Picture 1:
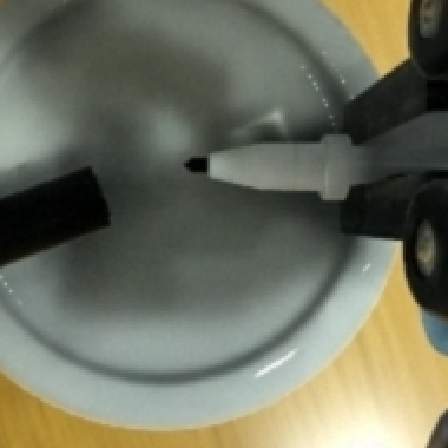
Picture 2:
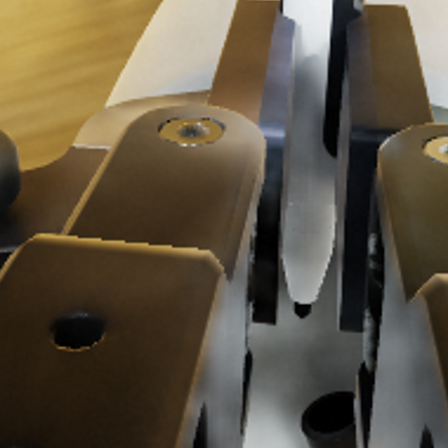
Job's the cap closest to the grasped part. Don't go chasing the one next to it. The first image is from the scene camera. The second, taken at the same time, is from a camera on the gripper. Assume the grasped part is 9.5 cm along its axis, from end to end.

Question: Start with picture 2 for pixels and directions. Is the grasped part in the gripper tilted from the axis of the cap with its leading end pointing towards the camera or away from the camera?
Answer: away

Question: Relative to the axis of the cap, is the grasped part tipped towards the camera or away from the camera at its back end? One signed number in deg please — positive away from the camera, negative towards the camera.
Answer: -11

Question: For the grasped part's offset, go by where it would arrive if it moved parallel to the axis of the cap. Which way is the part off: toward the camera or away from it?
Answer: Away from the camera, 4 mm.

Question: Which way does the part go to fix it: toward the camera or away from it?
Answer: Toward the camera, 4 mm.

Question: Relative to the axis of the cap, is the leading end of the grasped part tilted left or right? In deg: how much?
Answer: left, 20 degrees

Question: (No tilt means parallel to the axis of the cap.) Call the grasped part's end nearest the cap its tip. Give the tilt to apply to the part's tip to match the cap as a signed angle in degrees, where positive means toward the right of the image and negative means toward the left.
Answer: +20°
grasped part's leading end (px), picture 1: [182, 164]
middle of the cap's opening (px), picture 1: [102, 194]
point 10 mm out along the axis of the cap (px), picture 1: [165, 171]
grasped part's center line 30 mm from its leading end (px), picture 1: [384, 168]
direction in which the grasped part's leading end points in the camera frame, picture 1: [-0.99, -0.02, 0.11]
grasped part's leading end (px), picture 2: [301, 319]
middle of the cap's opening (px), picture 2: [333, 414]
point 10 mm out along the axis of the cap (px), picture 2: [309, 353]
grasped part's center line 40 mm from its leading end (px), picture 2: [318, 54]
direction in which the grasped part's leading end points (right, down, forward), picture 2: [0.00, 0.92, 0.38]
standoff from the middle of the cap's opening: 13 mm
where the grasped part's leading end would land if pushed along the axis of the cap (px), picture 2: [331, 397]
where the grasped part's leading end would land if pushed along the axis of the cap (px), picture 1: [103, 194]
